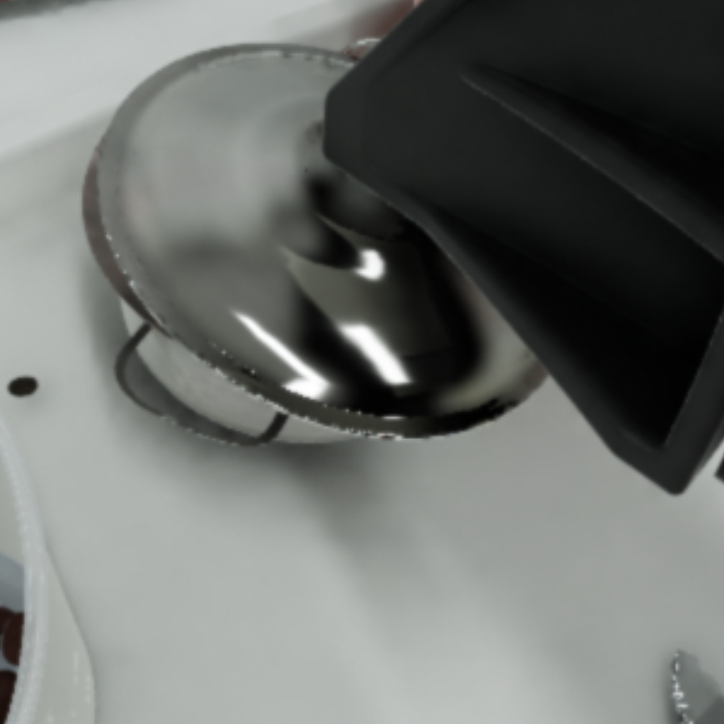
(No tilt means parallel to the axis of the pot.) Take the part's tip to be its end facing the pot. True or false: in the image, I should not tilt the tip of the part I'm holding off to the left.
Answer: True

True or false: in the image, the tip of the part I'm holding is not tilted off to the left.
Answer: False

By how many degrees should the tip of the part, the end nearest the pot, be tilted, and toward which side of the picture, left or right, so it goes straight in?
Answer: 14° to the right

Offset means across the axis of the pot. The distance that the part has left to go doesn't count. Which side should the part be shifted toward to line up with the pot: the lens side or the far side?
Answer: the far side

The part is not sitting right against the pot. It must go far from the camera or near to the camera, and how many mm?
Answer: Far from the camera, by 20.3 mm.

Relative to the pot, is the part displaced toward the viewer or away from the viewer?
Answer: Toward the viewer

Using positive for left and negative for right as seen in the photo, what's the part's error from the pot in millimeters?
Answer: -8.7 mm

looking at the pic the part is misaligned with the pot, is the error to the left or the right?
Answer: to the right

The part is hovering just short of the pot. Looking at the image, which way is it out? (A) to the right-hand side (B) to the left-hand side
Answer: A
